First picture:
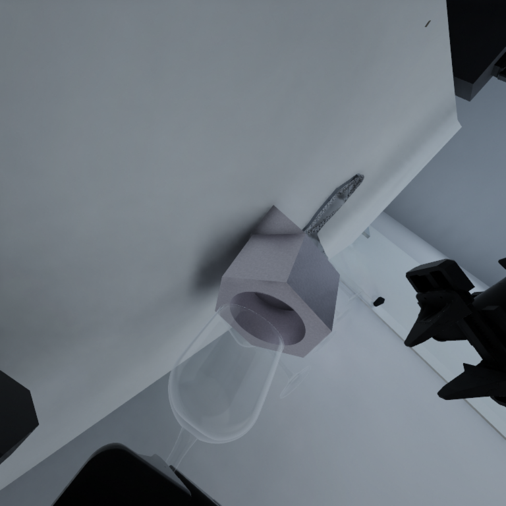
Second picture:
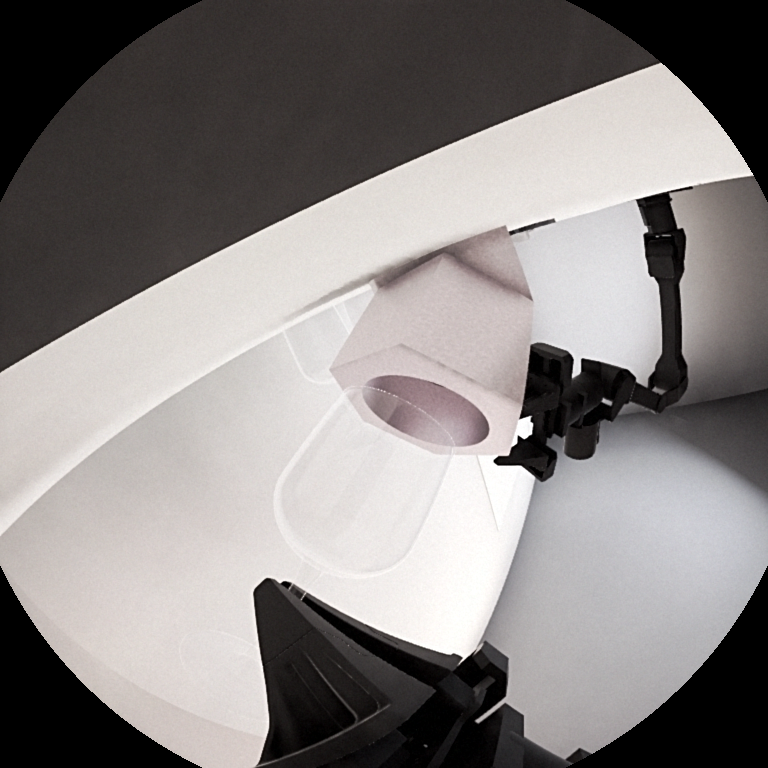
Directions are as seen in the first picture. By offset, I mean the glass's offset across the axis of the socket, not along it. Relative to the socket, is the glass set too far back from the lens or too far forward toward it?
Too far back from the lens, 4.8 mm.
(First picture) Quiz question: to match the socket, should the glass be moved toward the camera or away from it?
Toward it
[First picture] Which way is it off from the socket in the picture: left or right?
Left
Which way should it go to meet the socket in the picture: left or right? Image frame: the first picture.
Right
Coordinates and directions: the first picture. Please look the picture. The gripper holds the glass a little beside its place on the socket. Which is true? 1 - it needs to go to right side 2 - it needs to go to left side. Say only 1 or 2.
1
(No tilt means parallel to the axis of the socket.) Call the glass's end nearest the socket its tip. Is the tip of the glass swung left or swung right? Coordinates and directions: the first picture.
It's swung right.
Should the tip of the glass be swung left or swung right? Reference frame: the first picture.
It should be swung left.
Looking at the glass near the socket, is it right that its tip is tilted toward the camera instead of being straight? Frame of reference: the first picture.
Yes
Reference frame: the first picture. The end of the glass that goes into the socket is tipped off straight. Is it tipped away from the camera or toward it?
toward
